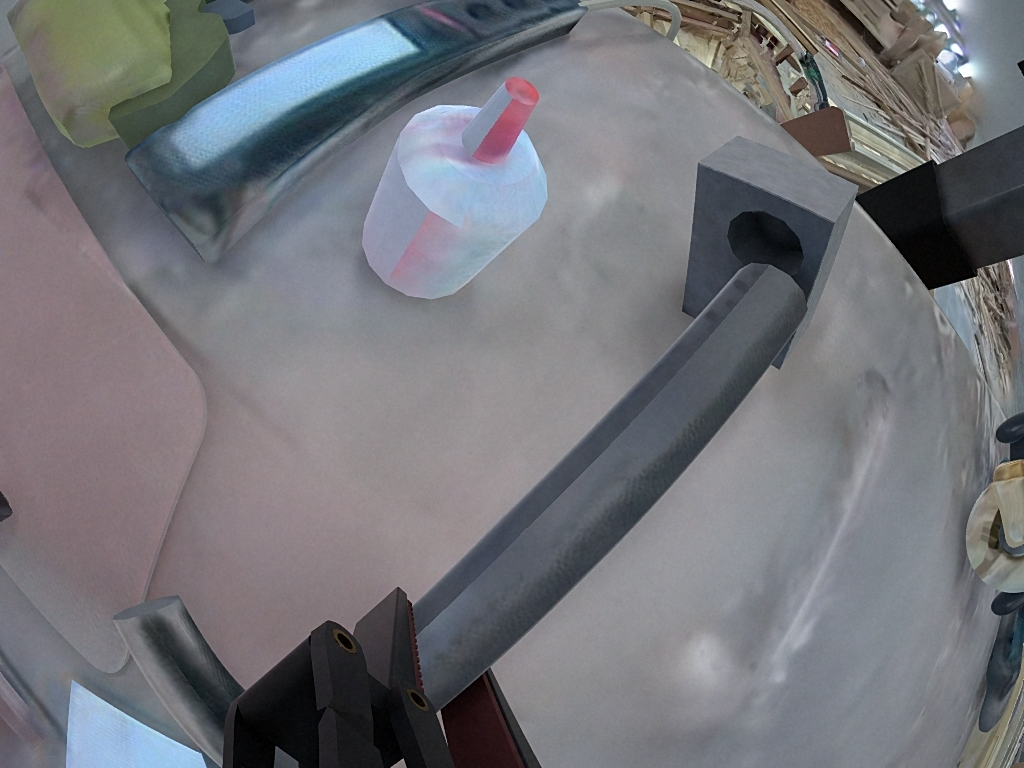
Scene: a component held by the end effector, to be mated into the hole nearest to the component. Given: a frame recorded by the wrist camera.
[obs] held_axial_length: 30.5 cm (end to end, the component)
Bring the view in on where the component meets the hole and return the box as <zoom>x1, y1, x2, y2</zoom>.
<zoom>500, 120, 920, 540</zoom>
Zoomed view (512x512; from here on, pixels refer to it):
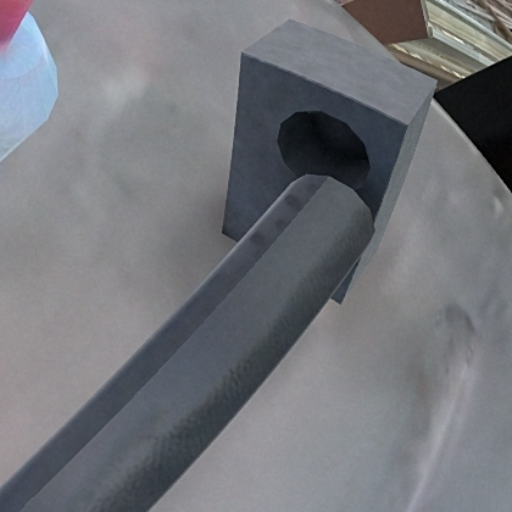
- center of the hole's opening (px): (322, 153)
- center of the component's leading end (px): (330, 212)
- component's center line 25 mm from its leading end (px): (299, 253)
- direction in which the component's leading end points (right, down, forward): [0.71, -0.66, 0.23]
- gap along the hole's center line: 1.38 cm
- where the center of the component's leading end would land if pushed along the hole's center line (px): (344, 194)
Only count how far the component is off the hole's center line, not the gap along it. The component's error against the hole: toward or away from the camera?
Away
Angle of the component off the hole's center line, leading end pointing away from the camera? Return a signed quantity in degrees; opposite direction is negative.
-5.4
